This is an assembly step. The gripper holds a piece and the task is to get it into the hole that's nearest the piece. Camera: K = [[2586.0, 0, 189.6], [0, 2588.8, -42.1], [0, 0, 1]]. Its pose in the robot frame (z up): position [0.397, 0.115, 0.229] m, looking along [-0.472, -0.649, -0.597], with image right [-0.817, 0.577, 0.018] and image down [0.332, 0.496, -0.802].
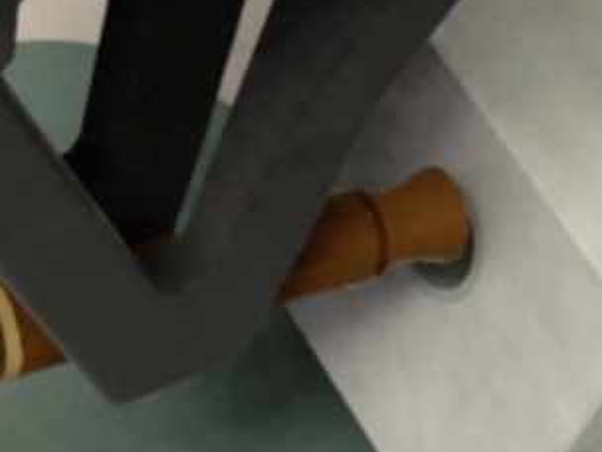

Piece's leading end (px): [446, 211]
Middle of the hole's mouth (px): [437, 235]
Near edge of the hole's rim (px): [472, 228]
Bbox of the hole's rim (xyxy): [402, 180, 474, 290]
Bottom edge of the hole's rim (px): [449, 290]
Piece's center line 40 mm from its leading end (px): [74, 310]
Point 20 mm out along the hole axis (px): [281, 269]
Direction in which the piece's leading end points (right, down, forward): [0.90, -0.19, 0.40]
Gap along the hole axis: 4.7 mm
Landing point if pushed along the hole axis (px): [482, 204]
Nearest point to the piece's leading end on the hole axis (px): [402, 243]
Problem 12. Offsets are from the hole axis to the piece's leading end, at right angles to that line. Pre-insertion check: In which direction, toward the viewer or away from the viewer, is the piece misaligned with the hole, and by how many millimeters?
Toward the viewer, 7.9 mm
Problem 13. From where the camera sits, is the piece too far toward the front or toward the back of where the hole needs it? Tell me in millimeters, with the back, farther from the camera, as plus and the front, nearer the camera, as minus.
-7.9 mm
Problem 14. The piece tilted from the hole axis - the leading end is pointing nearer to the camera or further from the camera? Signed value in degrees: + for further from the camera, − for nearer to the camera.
-12
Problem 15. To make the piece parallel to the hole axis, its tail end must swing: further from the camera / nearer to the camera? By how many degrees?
Nearer, 12 degrees
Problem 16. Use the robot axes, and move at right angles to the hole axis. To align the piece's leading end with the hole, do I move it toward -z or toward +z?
-z
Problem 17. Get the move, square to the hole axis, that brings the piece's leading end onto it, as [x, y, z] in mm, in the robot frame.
[1.5, -4.3, -6.8]
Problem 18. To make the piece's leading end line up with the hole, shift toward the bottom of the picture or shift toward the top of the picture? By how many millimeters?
Down, 2.2 mm
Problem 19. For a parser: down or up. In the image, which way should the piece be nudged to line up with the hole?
down
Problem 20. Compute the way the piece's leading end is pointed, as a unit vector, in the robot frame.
[-0.98, 0.17, -0.07]
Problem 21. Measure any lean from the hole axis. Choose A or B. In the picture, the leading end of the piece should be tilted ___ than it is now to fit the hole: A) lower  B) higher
A
